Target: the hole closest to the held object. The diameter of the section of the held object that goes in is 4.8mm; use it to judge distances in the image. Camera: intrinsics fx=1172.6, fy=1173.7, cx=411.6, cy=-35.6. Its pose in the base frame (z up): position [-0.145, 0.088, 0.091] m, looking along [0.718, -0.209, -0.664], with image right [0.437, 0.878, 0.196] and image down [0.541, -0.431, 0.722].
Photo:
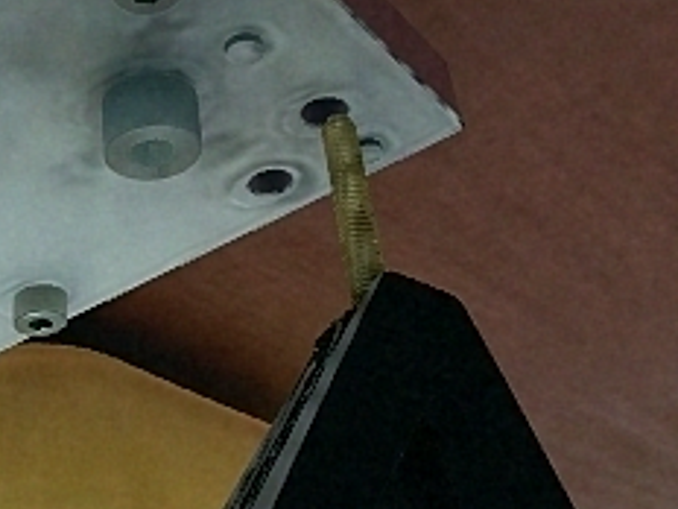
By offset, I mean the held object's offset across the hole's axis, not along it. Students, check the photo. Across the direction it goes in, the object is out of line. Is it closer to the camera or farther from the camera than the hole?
Closer
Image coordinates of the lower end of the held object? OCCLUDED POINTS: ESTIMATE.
(337, 121)
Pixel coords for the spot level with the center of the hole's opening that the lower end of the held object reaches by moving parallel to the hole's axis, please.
(333, 100)
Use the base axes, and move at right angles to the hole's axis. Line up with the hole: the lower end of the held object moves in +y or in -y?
-y
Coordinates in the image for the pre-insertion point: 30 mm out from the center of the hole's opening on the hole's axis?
(359, 308)
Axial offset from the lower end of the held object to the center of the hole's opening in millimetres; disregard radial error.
3.7 mm
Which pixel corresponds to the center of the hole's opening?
(323, 112)
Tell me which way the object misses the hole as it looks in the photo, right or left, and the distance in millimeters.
Right, 1.6 millimeters
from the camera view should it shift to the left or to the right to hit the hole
to the left
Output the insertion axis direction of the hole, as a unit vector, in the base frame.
[0.00, 0.00, -1.00]
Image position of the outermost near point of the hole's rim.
(321, 99)
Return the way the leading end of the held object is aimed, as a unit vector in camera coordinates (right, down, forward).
[-0.20, -0.72, 0.67]
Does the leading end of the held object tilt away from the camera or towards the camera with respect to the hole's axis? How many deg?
0°
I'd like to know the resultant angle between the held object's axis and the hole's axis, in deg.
0
